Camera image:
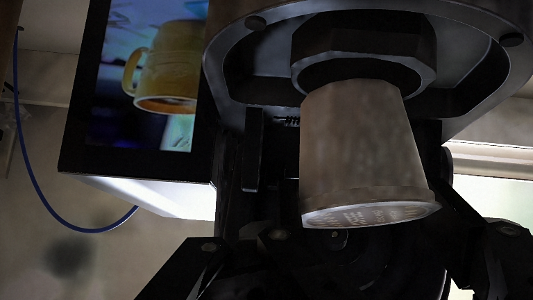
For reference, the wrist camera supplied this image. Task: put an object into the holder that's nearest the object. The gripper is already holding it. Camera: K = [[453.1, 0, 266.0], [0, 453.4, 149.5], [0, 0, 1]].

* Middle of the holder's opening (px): (357, 82)
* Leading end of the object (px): (349, 99)
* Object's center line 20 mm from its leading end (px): (356, 150)
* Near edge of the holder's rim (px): (359, 55)
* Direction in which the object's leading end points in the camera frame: [-0.06, -0.95, 0.31]
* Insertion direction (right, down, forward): [0.08, -0.97, 0.24]
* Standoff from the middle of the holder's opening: 7.6 mm
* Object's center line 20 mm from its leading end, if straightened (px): (348, 151)
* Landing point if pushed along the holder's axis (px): (350, 80)
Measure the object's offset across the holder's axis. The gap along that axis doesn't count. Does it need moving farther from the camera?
Yes.
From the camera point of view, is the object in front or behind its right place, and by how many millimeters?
In front, 1.8 mm
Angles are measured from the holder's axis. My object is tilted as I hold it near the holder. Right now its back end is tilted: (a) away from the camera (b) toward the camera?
b
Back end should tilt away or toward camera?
away
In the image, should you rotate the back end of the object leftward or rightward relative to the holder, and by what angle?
Leftward, 9°
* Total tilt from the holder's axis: 9 degrees
